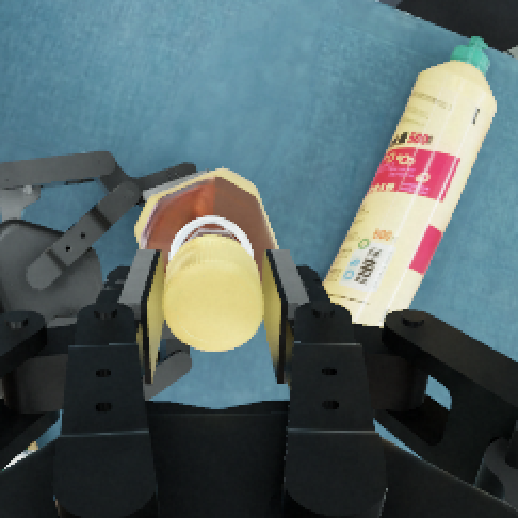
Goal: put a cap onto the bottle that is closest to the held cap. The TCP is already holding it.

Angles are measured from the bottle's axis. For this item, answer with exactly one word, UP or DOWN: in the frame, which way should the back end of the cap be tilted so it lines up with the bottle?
UP
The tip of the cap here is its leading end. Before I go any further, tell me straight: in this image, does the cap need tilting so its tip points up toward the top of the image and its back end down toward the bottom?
No
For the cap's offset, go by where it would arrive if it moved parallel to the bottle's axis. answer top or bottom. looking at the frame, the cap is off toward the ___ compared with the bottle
bottom
